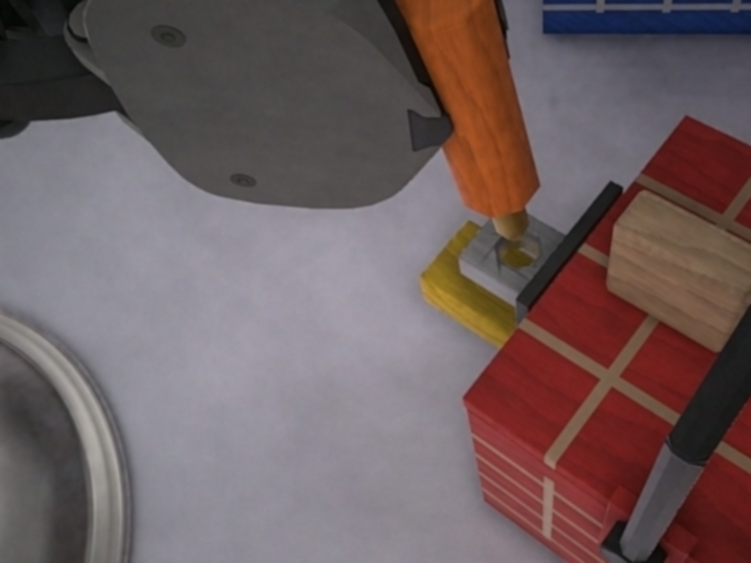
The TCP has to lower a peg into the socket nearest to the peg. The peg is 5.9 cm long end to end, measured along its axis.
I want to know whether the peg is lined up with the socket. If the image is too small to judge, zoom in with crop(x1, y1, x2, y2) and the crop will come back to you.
crop(360, 90, 630, 360)
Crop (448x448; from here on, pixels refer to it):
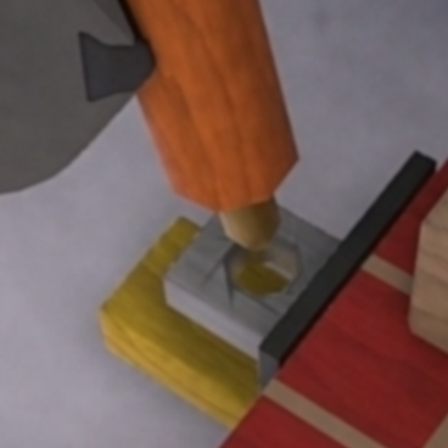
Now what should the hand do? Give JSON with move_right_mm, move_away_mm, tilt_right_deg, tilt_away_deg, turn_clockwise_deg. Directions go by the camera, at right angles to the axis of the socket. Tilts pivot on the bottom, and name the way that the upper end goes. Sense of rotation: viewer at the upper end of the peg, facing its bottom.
{"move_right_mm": 0.4, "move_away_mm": 3.6, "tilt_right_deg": 9, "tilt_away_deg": -2, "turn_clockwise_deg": 0}
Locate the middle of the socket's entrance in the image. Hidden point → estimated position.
(262,264)
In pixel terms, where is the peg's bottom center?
(258,239)
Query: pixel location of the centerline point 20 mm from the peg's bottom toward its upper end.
(224,132)
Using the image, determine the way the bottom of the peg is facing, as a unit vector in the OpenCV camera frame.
[0.30, 0.49, 0.82]
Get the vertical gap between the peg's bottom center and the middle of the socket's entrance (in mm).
11.8 mm
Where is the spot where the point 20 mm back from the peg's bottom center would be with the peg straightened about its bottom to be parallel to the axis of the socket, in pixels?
(254,134)
